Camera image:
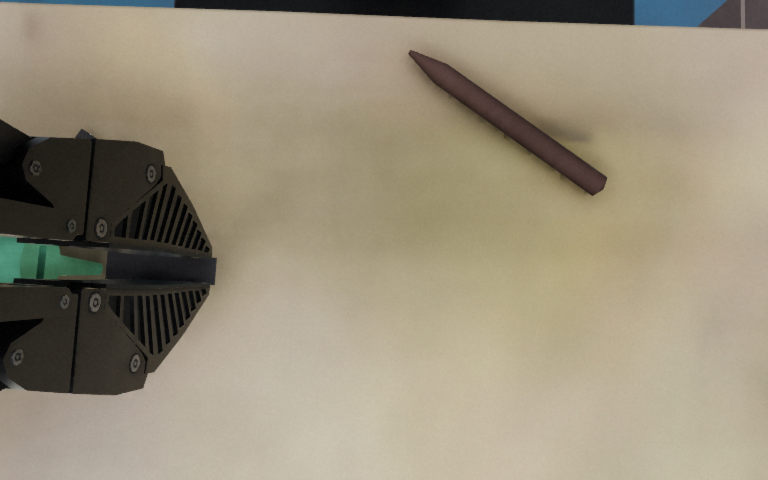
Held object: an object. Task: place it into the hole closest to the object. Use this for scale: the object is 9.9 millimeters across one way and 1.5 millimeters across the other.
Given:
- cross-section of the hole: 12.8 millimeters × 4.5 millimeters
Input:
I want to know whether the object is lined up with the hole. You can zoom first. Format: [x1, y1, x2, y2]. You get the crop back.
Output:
[0, 140, 250, 390]
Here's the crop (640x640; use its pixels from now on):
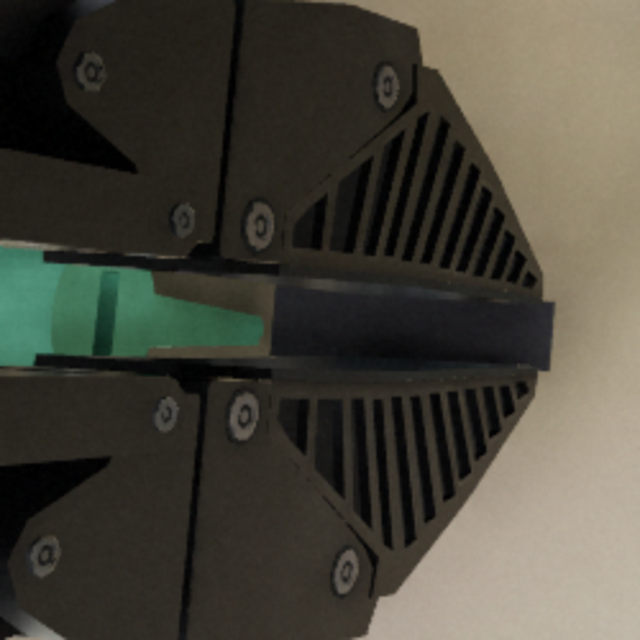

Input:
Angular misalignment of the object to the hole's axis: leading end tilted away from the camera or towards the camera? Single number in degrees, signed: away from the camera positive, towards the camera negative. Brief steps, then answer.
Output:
If it were straight, the object would be seen about 64° from end-on
It's seen about 70° from end-on
Its back end leans 70 - 64 = 6° away from the camera, so its leading end points towards the camera
Answer: -6

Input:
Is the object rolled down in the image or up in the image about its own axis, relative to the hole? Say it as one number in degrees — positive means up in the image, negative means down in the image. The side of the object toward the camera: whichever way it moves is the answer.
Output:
-3
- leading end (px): (274, 320)
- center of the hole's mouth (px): (106, 316)
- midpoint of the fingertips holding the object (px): (442, 330)
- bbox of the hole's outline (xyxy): [91, 269, 120, 362]
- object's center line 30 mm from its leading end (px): (495, 333)
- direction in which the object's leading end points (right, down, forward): [-0.99, -0.06, -0.10]
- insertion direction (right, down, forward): [-1.00, -0.05, 0.01]

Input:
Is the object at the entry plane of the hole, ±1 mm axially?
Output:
no
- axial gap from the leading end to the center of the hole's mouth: 23.7 mm
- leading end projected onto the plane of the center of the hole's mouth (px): (104, 311)
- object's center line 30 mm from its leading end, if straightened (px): (488, 331)
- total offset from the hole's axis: 0.8 mm
